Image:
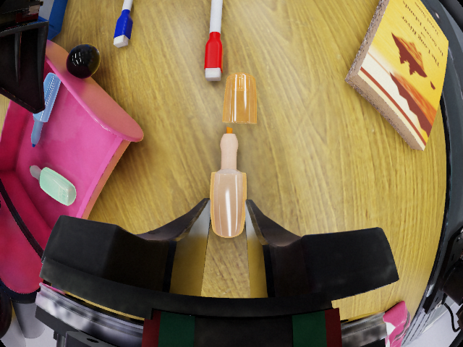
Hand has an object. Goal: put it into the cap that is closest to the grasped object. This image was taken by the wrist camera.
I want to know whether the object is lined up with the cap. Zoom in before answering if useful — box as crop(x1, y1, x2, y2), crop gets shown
crop(180, 90, 280, 190)
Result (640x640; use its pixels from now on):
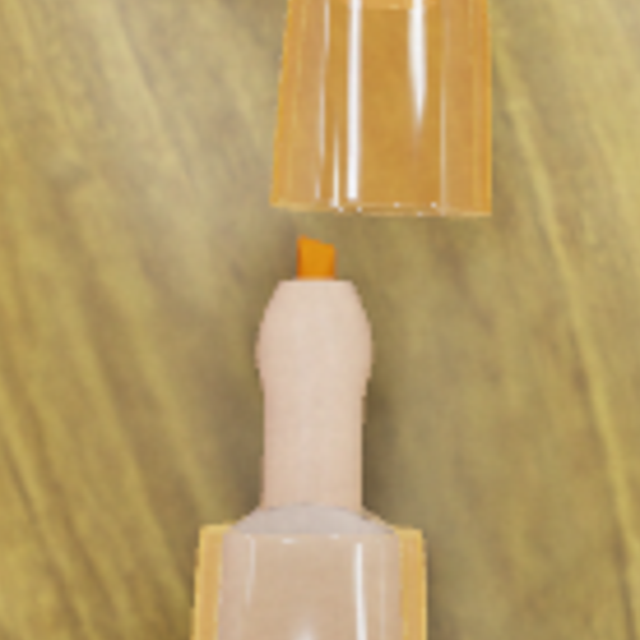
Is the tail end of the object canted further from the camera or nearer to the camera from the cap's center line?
nearer
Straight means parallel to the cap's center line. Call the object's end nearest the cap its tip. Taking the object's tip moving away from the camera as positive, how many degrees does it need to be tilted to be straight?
-5°
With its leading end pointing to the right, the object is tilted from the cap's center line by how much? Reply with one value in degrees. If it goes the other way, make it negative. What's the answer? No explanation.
-1
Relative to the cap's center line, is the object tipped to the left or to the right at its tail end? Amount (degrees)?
1° right
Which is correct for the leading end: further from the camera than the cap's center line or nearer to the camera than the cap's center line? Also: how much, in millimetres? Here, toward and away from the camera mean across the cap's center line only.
Hard to tell from this view: probably between 5.0 mm nearer and 23.0 mm further. I'd look again from closer, or from another side.
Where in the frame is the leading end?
x=316, y=236
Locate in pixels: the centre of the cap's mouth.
x=379, y=209
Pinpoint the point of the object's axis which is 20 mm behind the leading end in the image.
x=313, y=411
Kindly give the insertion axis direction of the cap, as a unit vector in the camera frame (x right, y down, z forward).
[0.04, -0.98, -0.18]
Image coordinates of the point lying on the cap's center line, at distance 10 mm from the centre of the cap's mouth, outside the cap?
x=376, y=296
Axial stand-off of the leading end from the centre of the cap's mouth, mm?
3.4 mm
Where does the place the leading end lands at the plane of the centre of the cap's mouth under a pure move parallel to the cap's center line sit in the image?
x=317, y=206
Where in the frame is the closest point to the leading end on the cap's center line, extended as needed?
x=378, y=239
